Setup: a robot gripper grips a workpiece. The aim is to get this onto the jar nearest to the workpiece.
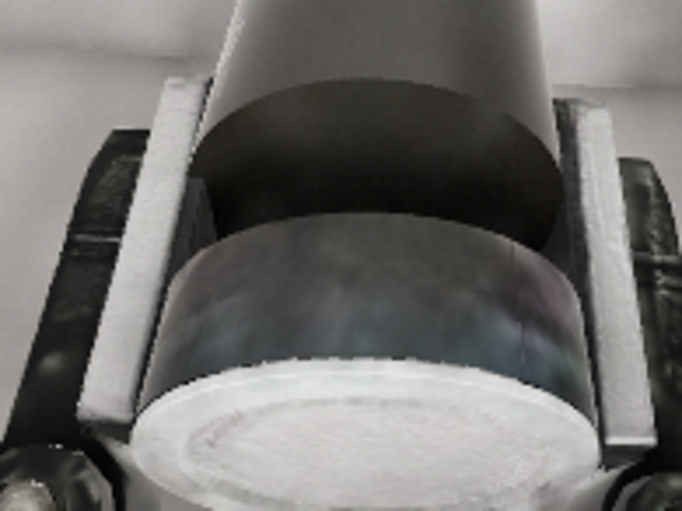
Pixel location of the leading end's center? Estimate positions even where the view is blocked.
(375, 325)

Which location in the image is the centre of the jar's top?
(376, 208)

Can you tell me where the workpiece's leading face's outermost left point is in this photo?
(168, 317)

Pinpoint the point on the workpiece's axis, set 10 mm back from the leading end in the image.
(369, 434)

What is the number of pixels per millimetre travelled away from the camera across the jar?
5.4

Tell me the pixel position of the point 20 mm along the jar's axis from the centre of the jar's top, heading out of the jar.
(362, 403)

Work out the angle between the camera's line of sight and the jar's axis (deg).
56.0

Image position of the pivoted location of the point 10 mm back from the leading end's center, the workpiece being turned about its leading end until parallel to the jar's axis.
(368, 433)

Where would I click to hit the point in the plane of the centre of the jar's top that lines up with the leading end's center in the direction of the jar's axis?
(381, 226)

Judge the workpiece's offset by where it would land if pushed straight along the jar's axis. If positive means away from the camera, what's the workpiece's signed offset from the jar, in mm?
+3.4 mm

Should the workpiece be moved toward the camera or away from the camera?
toward the camera

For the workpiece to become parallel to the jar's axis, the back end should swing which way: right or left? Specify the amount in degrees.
0.7° left

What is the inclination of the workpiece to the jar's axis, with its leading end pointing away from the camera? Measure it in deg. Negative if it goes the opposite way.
-1.2

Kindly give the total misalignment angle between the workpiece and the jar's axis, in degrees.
1.4
